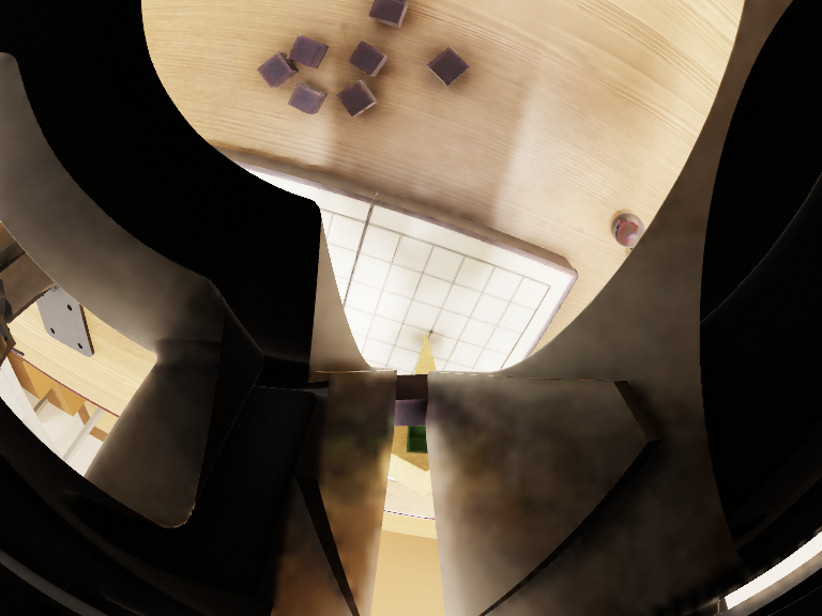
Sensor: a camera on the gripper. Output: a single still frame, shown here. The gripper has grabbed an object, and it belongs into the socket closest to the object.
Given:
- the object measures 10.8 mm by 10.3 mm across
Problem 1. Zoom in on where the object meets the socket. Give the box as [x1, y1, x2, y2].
[350, 370, 470, 490]
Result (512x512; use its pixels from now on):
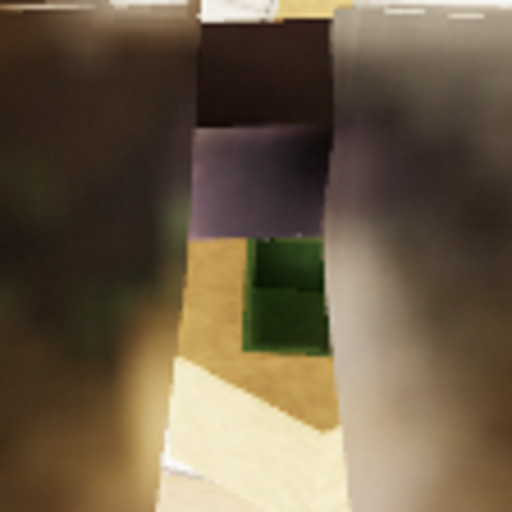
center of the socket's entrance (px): [324, 294]
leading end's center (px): [253, 184]
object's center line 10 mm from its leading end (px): [261, 83]
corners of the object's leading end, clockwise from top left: [172, 134], [320, 130], [338, 236], [180, 241]
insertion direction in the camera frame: [-0.05, 0.84, 0.53]
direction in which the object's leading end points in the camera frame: [-0.06, 0.85, 0.52]

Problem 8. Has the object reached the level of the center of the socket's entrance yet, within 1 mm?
no
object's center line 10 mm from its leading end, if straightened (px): [260, 85]
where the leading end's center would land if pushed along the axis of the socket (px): [242, 325]

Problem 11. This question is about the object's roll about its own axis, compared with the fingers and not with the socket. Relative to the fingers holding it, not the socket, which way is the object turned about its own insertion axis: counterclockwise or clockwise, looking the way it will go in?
Counterclockwise

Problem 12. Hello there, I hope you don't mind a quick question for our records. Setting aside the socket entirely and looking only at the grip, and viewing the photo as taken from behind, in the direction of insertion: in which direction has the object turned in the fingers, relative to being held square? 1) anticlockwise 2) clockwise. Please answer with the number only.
1

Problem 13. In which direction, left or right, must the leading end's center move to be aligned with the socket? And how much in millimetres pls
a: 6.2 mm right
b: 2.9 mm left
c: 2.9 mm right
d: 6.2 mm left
a

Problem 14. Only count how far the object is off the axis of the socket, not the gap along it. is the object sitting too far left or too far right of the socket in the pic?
too far left

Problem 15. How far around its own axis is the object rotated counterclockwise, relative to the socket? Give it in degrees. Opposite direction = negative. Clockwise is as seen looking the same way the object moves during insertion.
7

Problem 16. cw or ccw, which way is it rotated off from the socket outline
ccw

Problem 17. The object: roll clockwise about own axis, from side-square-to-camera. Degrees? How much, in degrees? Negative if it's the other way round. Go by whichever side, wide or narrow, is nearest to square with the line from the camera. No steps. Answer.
-9

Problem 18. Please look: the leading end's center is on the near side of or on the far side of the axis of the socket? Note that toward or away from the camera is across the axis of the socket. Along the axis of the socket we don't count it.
near side

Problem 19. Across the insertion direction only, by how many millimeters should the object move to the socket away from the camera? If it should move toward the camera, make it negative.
+3.9 mm
